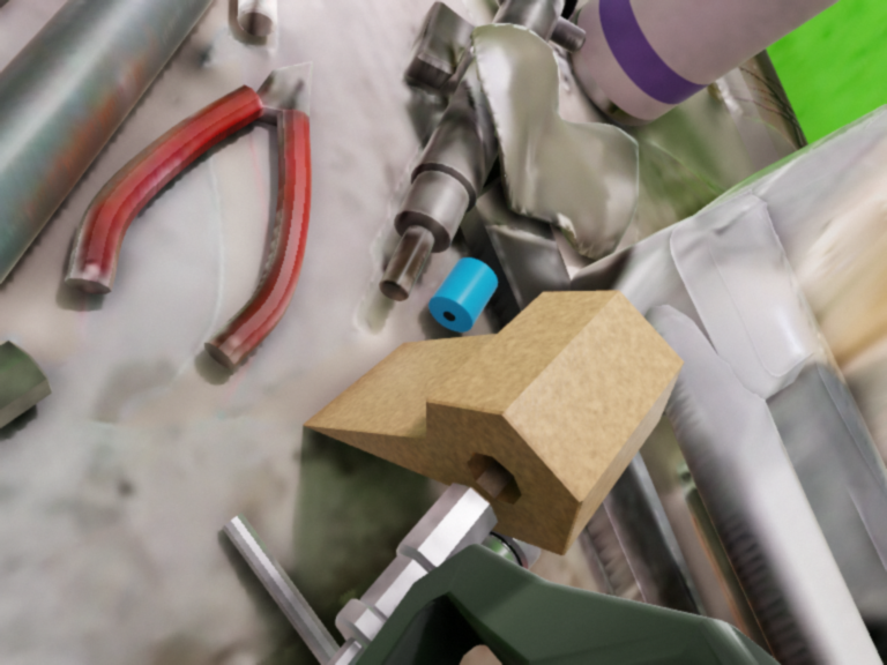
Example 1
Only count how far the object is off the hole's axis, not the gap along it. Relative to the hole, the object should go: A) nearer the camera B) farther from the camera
A

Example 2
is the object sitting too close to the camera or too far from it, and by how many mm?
too far from the camera, 3 mm
